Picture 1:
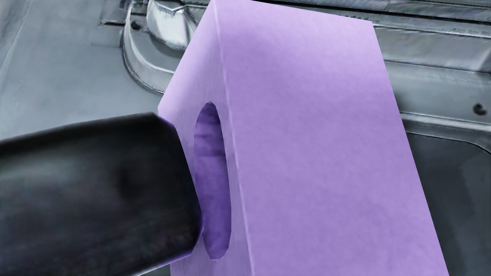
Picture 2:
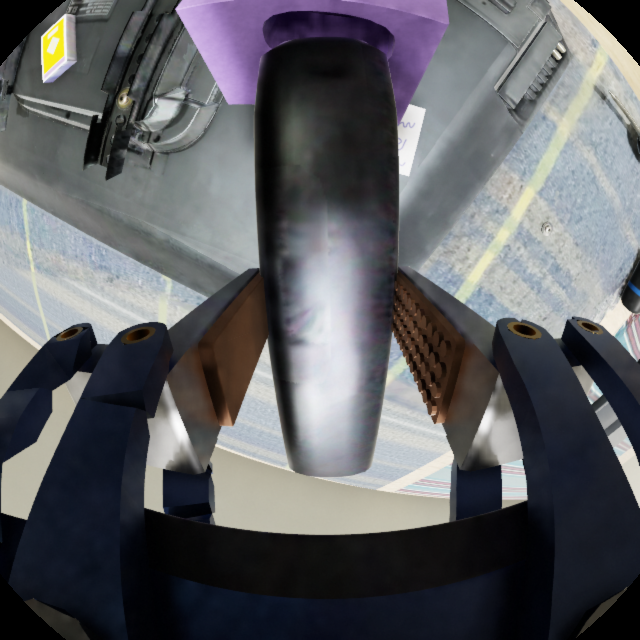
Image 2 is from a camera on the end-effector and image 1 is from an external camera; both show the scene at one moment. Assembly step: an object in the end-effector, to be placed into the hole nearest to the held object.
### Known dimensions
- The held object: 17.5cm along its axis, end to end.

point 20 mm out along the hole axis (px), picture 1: (141, 177)
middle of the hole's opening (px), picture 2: (327, 38)
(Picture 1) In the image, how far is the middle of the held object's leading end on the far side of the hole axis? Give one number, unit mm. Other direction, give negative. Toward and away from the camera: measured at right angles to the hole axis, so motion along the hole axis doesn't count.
0.3
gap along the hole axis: 6.9 mm
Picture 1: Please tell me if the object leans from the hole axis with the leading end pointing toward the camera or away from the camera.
toward
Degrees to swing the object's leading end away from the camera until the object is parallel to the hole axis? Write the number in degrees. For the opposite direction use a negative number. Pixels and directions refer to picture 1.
10
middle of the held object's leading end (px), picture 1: (187, 177)
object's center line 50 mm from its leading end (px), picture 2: (327, 181)
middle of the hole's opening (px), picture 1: (210, 178)
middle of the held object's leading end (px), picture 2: (323, 49)
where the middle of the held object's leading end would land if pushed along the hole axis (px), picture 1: (210, 177)
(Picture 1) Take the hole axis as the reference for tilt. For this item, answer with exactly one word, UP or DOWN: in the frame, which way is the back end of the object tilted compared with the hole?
DOWN
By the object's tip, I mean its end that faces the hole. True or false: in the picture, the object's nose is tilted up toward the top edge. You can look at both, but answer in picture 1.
True
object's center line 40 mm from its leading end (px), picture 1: (40, 216)
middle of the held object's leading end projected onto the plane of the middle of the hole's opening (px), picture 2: (326, 38)
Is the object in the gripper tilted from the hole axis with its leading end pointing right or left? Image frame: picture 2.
left
